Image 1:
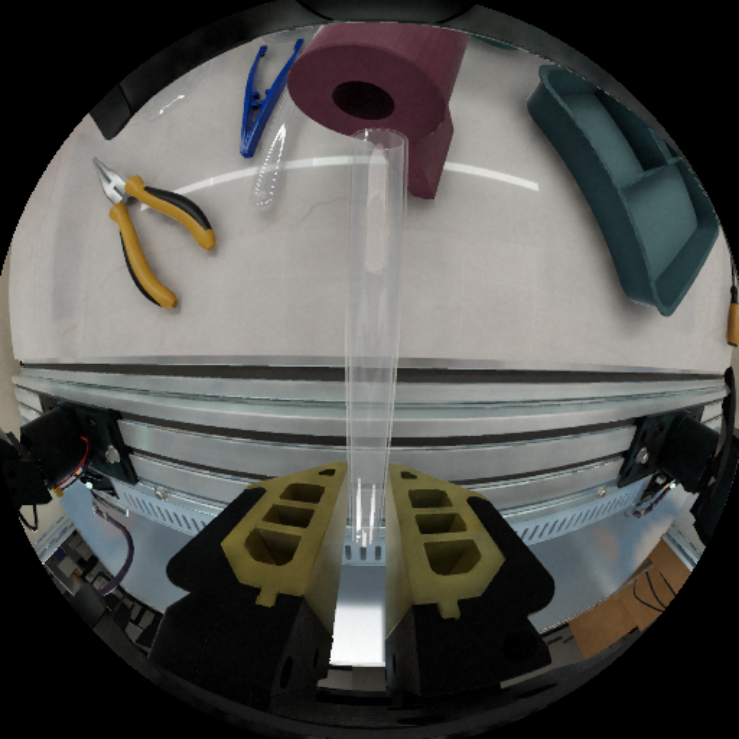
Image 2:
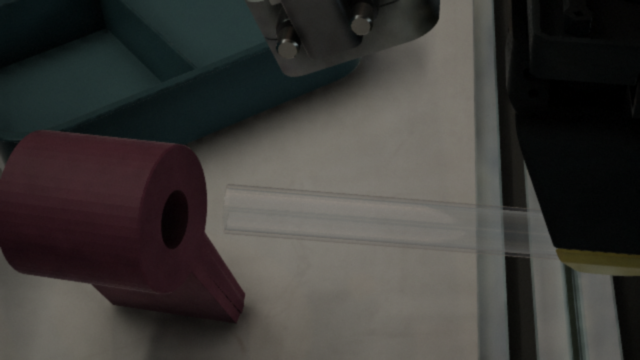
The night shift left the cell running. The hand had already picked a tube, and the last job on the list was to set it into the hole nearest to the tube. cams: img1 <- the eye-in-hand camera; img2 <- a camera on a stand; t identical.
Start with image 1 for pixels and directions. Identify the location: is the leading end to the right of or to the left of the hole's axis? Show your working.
Leading end at x=378, y=139, hole at x=363, y=101
Gap along the axis ≈ 12.0 mm
Pushed straight in, it lands at x=392, y=108
Its miss has a component of 29.3 px to the right
Scale that way ≈ 3.95 px/mm
Offset = 29.3 / 3.95 = 7.4 mm
Answer: right

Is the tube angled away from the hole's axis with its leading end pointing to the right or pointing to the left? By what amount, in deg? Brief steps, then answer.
Leading end at x=378, y=139
50 mm back along its center line: x=372, y=336
If it were straight, that would be at x=315, y=335
The difference has a component of 58.2 px to the right
At about 4.16 px/mm, that's 58.2 / 4.16 = 14.0 mm
Its rear end leans asin(14.0 / 50) = 16° that way, so its leading end points to the left
Answer: left, 16°

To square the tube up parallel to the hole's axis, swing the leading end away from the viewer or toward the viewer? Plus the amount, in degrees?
away, 6°
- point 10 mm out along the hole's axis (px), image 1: x=350, y=127
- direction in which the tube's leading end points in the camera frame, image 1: [0.03, -0.91, -0.41]
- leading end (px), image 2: x=225, y=208
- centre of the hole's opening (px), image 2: x=175, y=219
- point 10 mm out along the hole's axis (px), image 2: x=208, y=223
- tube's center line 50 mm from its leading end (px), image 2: x=408, y=223
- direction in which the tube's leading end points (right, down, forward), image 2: [-1.00, -0.08, 0.06]
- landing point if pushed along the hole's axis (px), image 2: x=186, y=204
